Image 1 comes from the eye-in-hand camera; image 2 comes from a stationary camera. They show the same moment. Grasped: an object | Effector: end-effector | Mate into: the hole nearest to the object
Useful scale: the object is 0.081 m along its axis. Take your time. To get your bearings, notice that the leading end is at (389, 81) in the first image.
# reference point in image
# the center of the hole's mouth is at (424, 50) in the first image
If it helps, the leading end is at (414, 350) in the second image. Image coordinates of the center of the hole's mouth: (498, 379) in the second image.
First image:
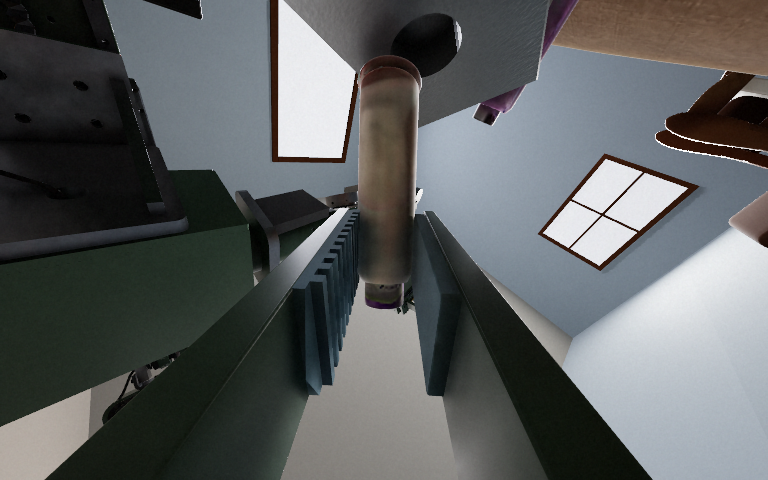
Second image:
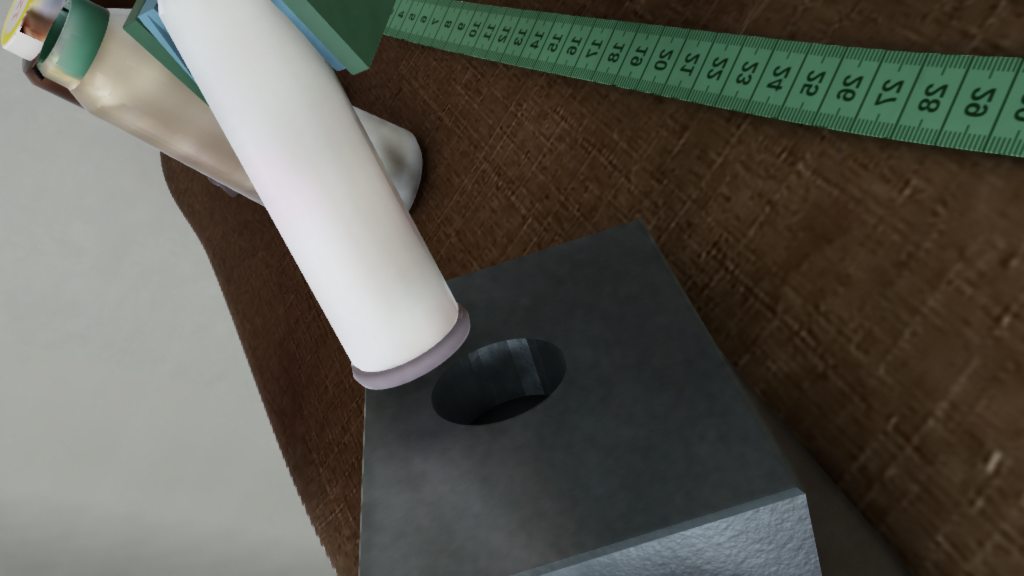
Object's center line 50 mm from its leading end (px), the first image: (386, 217)
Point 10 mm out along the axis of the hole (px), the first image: (428, 78)
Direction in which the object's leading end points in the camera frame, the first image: [0.03, -1.00, 0.02]
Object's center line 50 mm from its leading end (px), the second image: (272, 99)
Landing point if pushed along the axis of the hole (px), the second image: (428, 385)
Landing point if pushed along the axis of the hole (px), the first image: (387, 60)

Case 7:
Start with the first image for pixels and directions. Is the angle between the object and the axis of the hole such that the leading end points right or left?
Right

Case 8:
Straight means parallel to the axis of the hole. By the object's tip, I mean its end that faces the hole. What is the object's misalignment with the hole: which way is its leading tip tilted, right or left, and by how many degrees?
Right, 9 degrees

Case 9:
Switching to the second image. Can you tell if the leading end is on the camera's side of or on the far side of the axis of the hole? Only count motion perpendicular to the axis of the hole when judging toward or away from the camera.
Far side

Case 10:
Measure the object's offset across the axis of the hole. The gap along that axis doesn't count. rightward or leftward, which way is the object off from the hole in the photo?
leftward

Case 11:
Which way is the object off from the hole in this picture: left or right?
left

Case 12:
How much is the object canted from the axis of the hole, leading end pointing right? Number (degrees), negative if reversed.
+7

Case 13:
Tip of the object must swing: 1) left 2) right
1
